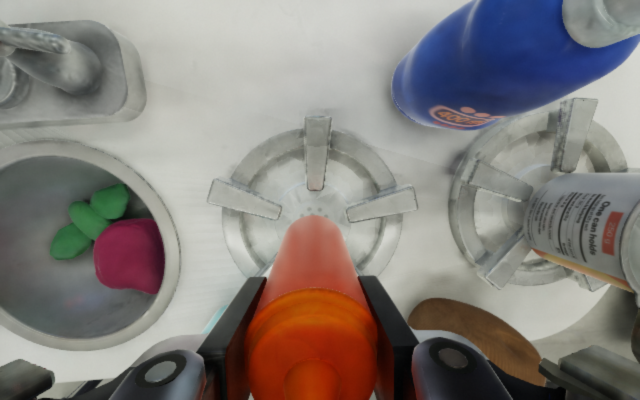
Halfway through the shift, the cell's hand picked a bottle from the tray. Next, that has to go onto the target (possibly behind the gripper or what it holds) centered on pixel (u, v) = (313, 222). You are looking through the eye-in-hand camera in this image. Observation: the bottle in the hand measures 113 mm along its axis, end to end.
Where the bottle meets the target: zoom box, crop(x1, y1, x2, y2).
crop(230, 120, 510, 400)
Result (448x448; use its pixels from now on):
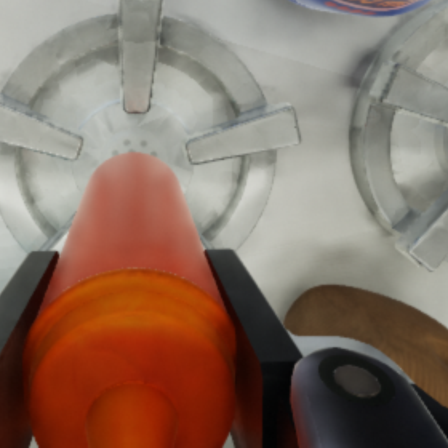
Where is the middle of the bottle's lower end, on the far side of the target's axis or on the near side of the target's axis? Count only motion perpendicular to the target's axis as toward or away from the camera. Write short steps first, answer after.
Leading end at (133, 198), target at (133, 163)
Gap along the axis ≈ 31.4 mm
Pushed straight on, it lands at (132, 174)
Its miss has a component of 11.0 px to the far side
Scale that way ≈ 2.18 px/mm
Offset = 11.0 / 2.18 = 5.0 mm
=> far side
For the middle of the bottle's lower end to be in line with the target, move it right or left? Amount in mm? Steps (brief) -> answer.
Leading end at (133, 198), target at (133, 163)
Gap along the axis ≈ 31.4 mm
Pushed straight on, it lands at (132, 174)
Its miss has a component of 0.9 px left
Scale that way ≈ 2.25 px/mm
Offset = 0.9 / 2.25 = 0.4 mm
=> right, 0.4 mm
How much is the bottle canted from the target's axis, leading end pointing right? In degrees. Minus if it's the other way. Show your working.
Leading end at (133, 198)
50 mm back along its center line: (133, 263)
If it were straight, that would be at (135, 269)
The difference has a component of 2.2 px left
At about 4.13 px/mm, that's 2.2 / 4.13 = 0.5 mm
Its tail end leans asin(0.5 / 50) = 1° that way, so its leading end points right
=> 1
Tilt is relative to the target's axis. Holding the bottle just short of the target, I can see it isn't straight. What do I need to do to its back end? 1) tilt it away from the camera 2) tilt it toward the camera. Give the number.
1
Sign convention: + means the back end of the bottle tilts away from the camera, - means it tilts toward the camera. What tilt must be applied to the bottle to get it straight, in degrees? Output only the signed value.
+2
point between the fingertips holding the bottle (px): (133, 296)
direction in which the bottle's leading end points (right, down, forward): [-0.02, -0.13, 0.99]
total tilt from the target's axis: 2°
